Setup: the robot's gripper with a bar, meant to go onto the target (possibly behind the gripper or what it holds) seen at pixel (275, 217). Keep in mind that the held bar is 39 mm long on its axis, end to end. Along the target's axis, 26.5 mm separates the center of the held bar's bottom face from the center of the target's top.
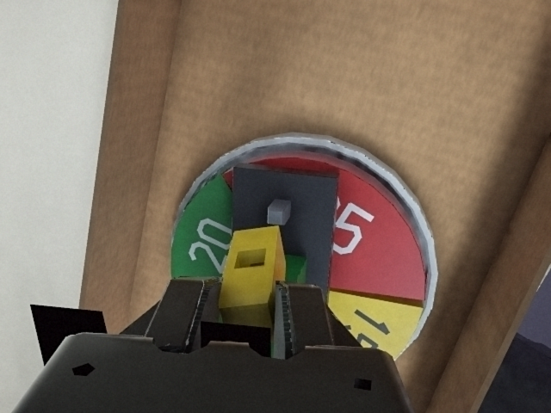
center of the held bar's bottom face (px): (260, 247)
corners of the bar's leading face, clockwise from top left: (234, 230), (278, 225), (286, 264), (242, 269)
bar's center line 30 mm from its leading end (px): (251, 304)
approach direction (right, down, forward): [0.23, -0.30, 0.93]
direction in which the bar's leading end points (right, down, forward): [0.05, -0.42, 0.91]
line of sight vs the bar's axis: 29.7°
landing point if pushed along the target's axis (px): (279, 220)
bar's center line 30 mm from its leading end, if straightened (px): (230, 290)
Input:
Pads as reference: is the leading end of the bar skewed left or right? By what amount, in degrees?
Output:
right, 2.7°
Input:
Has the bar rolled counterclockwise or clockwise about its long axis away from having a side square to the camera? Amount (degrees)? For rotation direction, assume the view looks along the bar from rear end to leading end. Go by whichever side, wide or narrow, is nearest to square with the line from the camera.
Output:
counterclockwise, 18.3°
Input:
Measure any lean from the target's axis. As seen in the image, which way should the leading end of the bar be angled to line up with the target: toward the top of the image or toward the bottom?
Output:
bottom
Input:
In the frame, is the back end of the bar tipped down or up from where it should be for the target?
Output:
down
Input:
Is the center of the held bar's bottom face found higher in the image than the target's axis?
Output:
no
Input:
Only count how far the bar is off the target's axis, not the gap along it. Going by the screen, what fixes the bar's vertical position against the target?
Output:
Bring it higher
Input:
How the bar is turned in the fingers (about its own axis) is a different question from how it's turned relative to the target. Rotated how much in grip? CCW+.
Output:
+13.2°
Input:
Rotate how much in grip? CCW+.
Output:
-13.2°
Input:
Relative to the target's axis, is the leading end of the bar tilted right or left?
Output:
left
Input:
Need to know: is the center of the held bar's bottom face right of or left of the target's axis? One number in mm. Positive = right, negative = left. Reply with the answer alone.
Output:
1.5
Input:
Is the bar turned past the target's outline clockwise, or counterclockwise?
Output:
counterclockwise
